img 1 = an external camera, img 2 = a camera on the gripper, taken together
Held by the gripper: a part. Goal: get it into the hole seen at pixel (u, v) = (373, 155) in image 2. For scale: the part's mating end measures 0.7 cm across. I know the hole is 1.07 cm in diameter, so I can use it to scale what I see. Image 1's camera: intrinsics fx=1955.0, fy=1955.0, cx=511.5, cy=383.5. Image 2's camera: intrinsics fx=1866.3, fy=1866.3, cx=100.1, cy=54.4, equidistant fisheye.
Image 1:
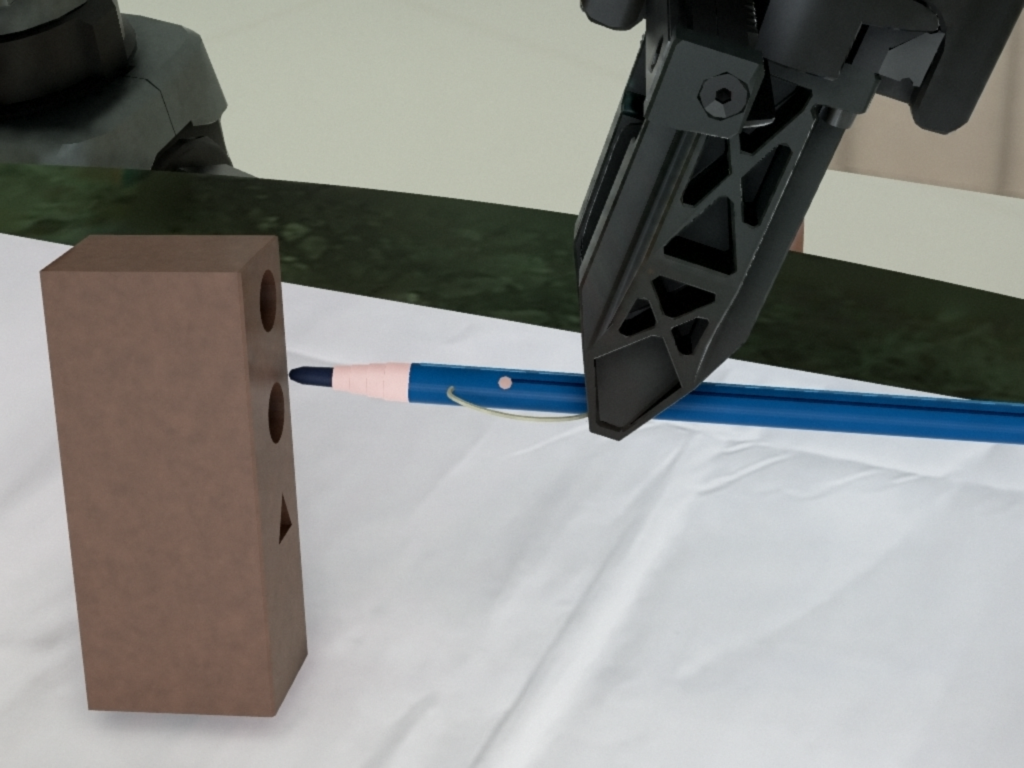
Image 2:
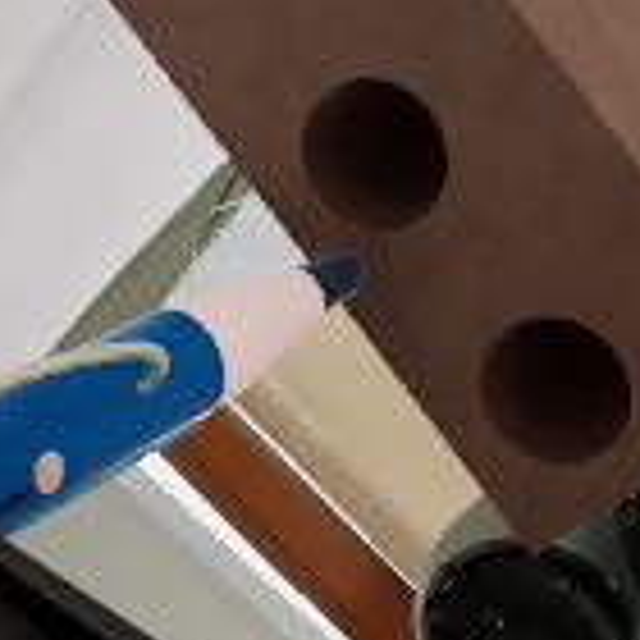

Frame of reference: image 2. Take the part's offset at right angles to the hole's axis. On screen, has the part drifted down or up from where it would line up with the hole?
Down

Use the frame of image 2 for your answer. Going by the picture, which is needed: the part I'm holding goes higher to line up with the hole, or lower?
higher

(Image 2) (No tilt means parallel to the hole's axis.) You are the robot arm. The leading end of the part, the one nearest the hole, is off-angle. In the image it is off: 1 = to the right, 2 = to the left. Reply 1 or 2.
1

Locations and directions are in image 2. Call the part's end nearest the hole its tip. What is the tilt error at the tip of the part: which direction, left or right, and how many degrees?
Right, 6°
